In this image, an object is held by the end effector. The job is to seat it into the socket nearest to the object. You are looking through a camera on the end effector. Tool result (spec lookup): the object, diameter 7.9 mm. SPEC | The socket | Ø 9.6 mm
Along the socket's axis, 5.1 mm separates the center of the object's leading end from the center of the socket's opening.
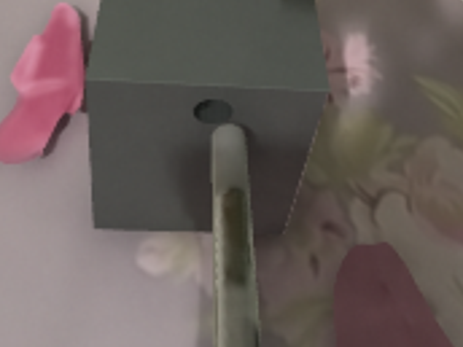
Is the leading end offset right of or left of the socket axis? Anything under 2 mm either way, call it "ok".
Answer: Right
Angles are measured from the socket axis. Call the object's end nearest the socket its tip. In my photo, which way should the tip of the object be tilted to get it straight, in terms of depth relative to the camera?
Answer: Toward the camera
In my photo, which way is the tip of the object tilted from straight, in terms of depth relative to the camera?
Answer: Away from the camera
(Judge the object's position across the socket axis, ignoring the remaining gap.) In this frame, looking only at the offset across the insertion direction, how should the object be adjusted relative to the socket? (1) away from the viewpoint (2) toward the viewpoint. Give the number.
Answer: 2
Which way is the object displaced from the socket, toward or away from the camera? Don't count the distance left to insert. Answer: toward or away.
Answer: away
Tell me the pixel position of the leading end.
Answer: (228, 136)
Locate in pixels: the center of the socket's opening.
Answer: (213, 111)
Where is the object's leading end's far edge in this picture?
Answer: (228, 149)
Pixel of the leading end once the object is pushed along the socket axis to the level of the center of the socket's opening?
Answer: (228, 119)
